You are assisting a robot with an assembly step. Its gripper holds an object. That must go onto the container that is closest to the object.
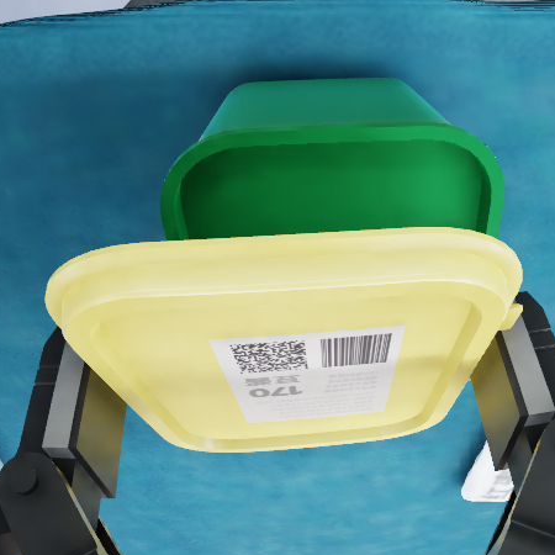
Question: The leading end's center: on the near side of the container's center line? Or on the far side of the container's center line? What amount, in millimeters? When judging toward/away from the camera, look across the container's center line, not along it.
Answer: Near side, 6.6 mm
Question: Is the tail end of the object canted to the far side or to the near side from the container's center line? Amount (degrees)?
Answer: Far side, 20°
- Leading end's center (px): (297, 367)
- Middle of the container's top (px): (339, 306)
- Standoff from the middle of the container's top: 23.7 mm
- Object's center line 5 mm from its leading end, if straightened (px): (298, 387)
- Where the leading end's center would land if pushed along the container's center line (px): (293, 289)
